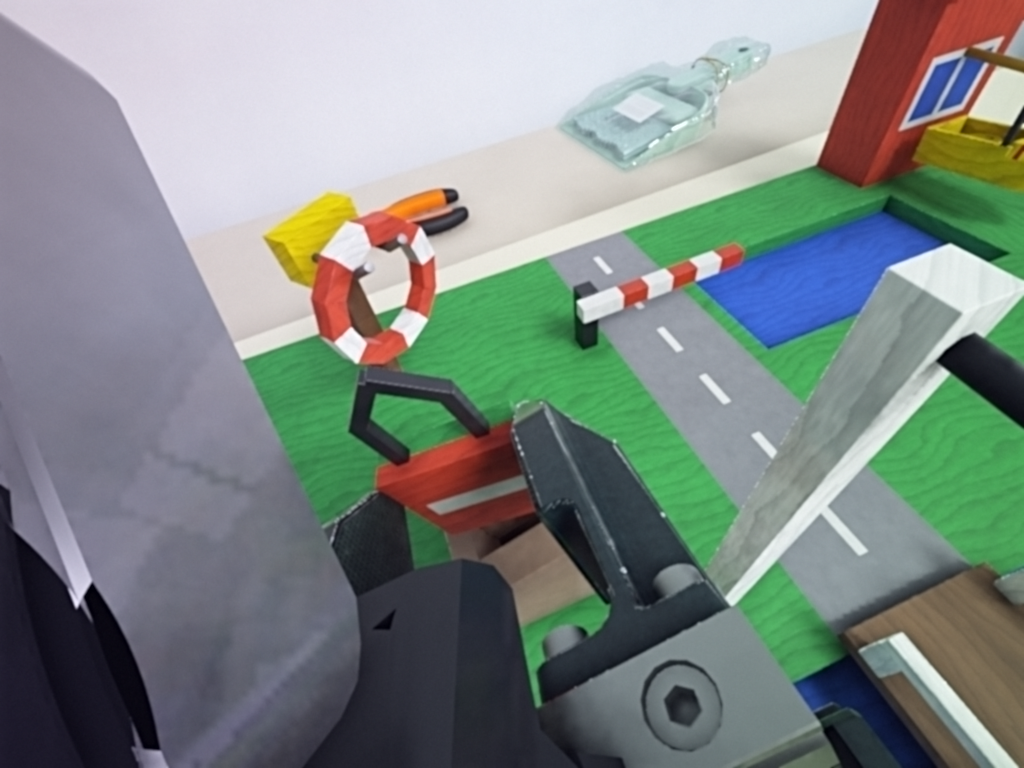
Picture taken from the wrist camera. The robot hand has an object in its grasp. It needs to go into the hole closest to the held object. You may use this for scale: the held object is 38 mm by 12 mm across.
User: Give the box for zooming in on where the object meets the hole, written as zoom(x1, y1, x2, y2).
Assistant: zoom(200, 300, 640, 740)
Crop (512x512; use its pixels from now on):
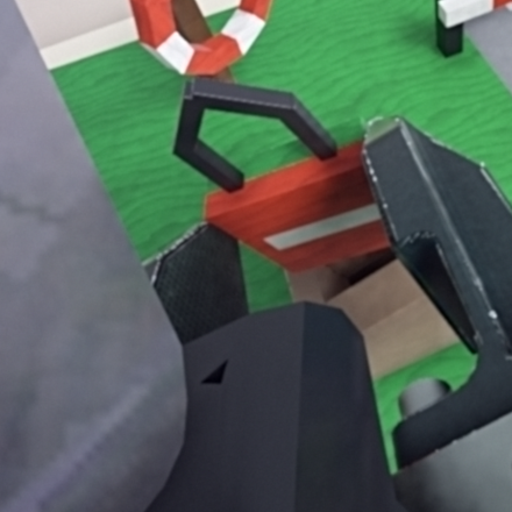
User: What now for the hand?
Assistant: Tilt the object's back end 5° down in the image, pivoting on its leading end. Twist it 14° counterclockwise, as seen from its back end. Move the object 0.8 mm away from the camera. Then push it straight in.
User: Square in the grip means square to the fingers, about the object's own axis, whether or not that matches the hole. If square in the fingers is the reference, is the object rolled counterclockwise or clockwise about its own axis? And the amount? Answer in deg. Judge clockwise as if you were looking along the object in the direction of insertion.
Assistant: 12° clockwise
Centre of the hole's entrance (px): (374, 246)
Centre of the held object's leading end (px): (356, 233)
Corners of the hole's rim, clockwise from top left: (311, 260), (423, 189), (444, 230), (324, 303)
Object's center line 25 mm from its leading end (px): (310, 193)
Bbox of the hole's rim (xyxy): [311, 189, 444, 303]
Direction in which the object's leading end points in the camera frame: [0.40, 0.55, 0.73]
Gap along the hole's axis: 12.6 mm
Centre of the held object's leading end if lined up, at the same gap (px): (353, 233)
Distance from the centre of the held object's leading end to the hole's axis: 0.8 mm
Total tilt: 5°
